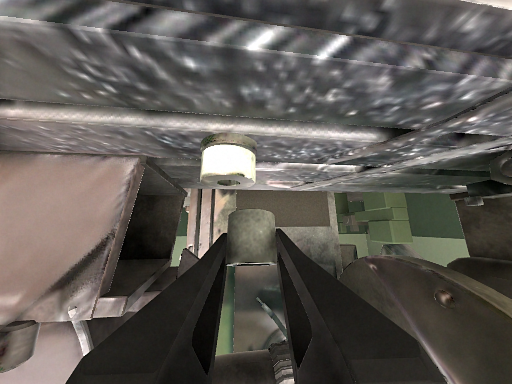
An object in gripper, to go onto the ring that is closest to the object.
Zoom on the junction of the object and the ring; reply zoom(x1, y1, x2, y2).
zoom(140, 120, 320, 300)
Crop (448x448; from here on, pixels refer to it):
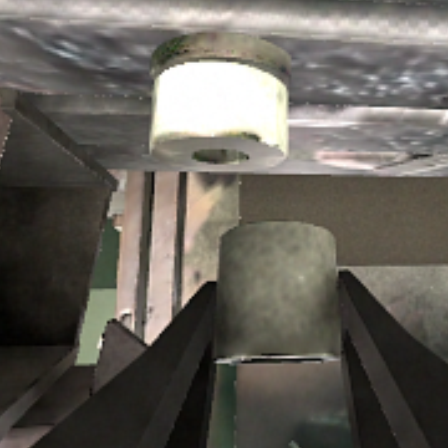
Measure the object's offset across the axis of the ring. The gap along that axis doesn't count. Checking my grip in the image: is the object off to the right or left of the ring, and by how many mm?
Right, 17.3 mm
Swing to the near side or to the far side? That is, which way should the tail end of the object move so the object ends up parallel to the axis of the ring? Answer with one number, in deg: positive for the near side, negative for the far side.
-15
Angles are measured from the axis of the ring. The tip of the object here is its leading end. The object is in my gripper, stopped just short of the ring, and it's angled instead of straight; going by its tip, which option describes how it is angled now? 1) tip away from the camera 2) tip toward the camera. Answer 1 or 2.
1
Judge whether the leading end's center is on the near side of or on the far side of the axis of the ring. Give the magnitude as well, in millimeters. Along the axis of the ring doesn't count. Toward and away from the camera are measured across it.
Unclear from this view: probably between 4.0 mm to the near side and 8.0 mm to the far side. I'd look again from closer, or from another side.
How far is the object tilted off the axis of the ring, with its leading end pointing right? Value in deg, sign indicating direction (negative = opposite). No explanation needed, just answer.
1
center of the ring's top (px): (220, 157)
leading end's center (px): (277, 240)
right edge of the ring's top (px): (287, 158)
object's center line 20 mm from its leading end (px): (277, 309)
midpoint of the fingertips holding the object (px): (277, 292)
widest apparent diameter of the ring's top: 139 px
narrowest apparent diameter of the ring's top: 36 px
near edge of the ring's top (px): (214, 135)
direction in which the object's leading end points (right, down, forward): [-0.02, -0.89, 0.46]
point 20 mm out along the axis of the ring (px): (218, 224)
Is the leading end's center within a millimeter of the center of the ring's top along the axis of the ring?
no
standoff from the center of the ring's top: 24.3 mm
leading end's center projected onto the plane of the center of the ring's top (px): (277, 161)
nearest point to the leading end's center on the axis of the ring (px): (217, 239)
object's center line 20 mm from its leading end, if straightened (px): (277, 310)
